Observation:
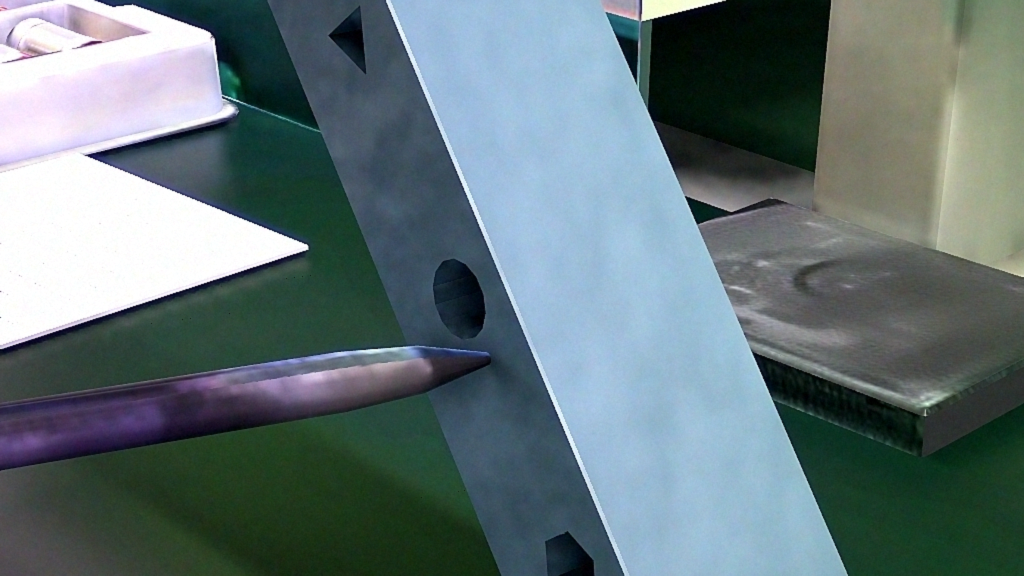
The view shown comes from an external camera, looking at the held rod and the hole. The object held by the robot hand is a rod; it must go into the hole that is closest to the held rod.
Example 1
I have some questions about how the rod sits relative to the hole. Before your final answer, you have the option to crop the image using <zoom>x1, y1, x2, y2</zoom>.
<zoom>270, 190, 620, 540</zoom>
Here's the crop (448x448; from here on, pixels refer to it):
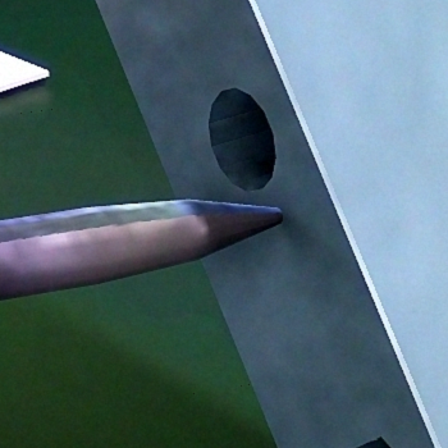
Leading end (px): [278, 216]
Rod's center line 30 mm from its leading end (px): [48, 252]
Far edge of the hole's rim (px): [212, 149]
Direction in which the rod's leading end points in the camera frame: [0.82, -0.11, 0.56]
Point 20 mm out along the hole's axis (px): [100, 181]
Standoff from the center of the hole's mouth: 0.5 mm
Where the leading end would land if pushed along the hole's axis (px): [281, 215]
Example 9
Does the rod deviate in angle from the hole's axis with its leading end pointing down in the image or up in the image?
Down
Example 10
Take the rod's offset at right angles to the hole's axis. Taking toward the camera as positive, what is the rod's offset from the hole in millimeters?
3.1 mm
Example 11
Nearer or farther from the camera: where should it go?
farther
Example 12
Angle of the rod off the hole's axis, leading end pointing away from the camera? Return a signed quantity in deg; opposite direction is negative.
-2
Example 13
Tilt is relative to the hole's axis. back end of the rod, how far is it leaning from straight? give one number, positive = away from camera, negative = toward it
+2°
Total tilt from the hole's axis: 8°
